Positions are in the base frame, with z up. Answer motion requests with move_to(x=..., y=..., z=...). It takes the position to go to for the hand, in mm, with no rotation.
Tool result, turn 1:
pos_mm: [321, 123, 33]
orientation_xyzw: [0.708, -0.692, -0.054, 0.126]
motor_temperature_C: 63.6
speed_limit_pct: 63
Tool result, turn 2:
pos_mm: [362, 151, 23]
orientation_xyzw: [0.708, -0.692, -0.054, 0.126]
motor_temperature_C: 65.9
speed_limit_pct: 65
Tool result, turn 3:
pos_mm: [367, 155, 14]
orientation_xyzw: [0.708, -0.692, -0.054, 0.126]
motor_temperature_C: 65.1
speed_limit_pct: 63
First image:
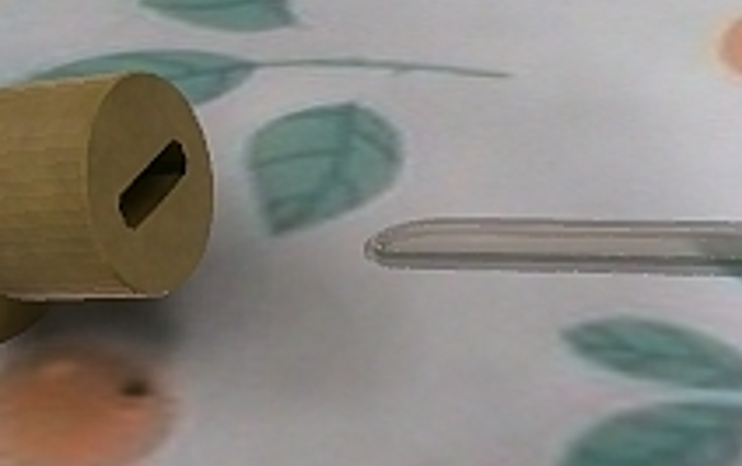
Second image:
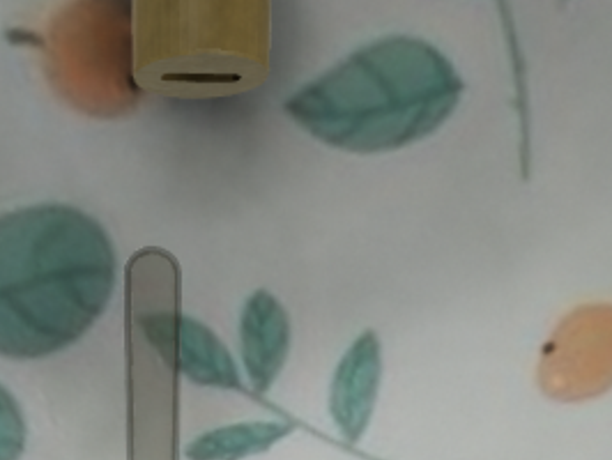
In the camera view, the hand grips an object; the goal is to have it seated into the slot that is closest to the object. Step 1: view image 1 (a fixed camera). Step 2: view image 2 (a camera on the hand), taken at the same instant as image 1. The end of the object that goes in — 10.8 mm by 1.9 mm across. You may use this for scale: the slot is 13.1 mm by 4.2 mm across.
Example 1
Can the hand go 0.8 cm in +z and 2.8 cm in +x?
move_to(x=395, y=155, z=22)
